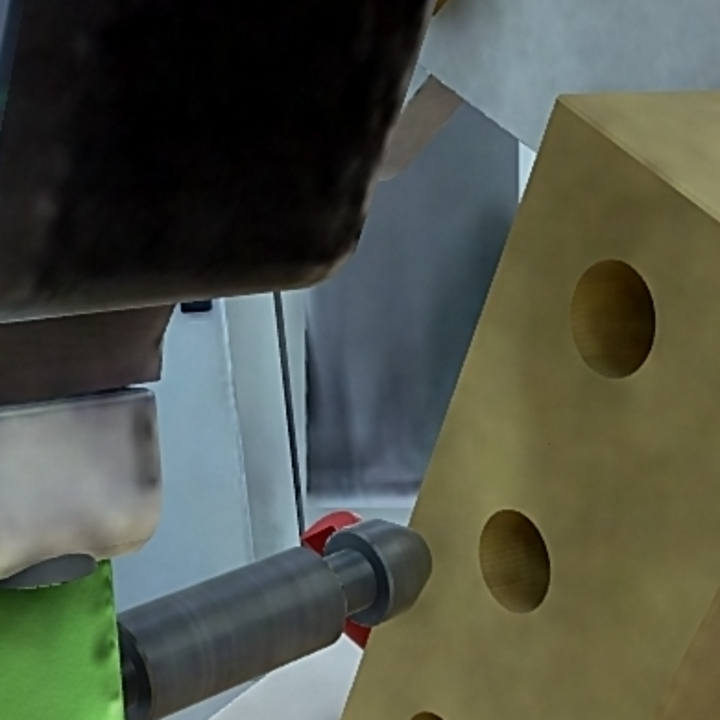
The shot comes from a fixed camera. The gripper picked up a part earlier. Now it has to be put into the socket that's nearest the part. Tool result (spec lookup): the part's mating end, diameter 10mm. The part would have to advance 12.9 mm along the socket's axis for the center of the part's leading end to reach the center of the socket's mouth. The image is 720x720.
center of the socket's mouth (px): (513, 561)
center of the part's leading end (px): (411, 556)
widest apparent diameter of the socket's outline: 106 px
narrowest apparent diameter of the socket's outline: 69 px
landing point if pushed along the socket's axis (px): (508, 534)
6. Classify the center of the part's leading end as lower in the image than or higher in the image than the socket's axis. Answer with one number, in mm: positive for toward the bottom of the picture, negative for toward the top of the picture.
-2.9
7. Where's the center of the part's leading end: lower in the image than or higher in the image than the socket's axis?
higher
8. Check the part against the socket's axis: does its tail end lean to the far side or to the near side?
near side
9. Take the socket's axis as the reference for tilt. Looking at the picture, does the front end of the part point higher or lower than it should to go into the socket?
higher
